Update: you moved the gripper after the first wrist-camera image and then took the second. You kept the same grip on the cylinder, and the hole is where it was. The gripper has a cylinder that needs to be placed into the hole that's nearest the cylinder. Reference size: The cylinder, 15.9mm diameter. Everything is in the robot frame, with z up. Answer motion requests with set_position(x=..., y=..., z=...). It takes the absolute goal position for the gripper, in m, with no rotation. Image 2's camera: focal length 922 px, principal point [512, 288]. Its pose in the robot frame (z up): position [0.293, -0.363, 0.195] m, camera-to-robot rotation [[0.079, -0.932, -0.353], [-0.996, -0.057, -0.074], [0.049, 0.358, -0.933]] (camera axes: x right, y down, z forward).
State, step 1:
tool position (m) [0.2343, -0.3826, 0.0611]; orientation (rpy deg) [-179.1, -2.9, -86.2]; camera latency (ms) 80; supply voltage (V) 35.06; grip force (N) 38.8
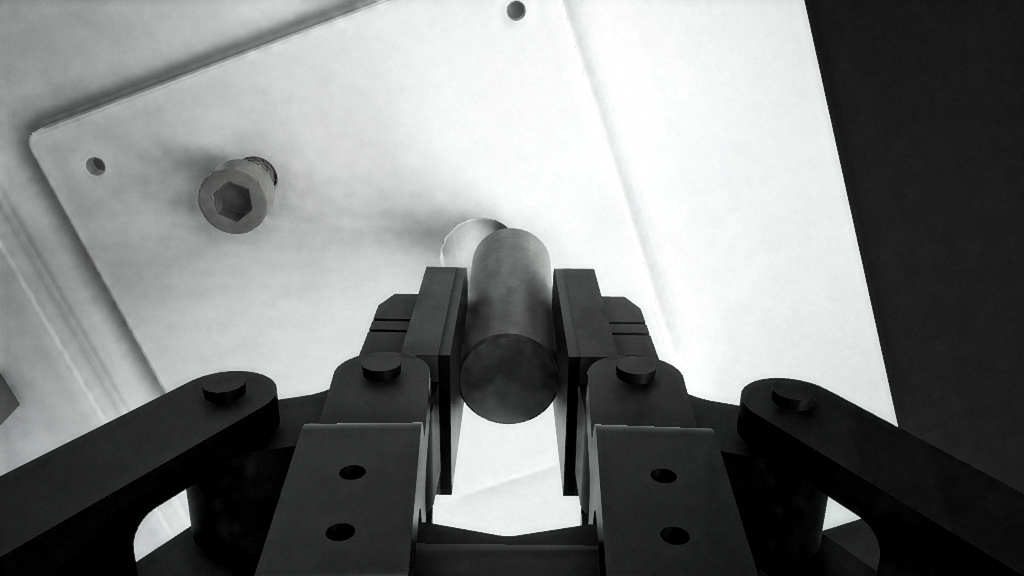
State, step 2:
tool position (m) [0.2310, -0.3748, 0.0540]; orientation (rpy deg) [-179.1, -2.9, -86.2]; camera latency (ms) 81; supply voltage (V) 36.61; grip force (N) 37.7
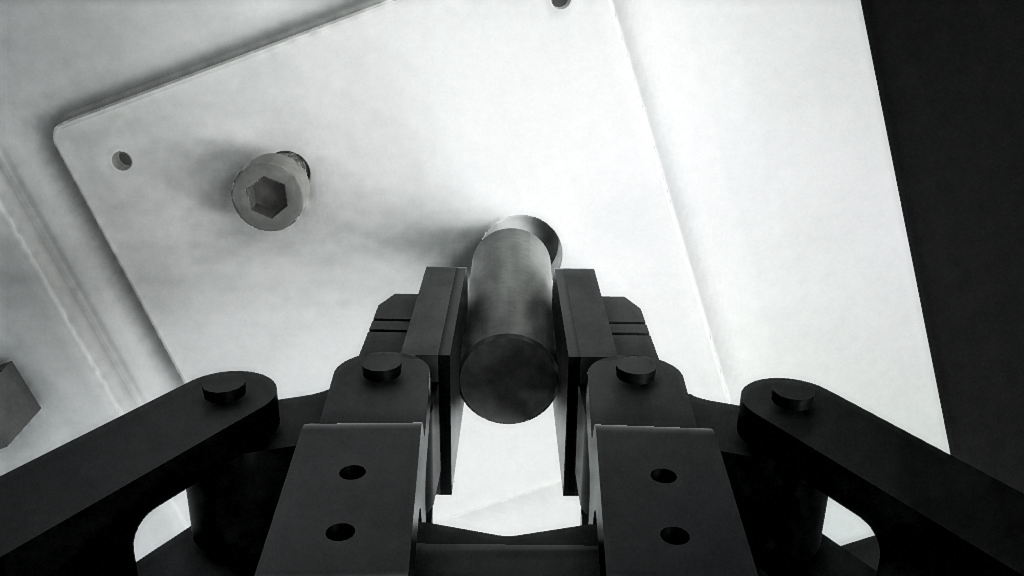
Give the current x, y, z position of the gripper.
[0.2310, -0.3748, 0.0540]
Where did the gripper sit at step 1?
[0.2343, -0.3826, 0.0611]
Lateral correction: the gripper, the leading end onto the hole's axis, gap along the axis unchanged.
set_position(x=0.2319, y=-0.3768, z=0.0540)
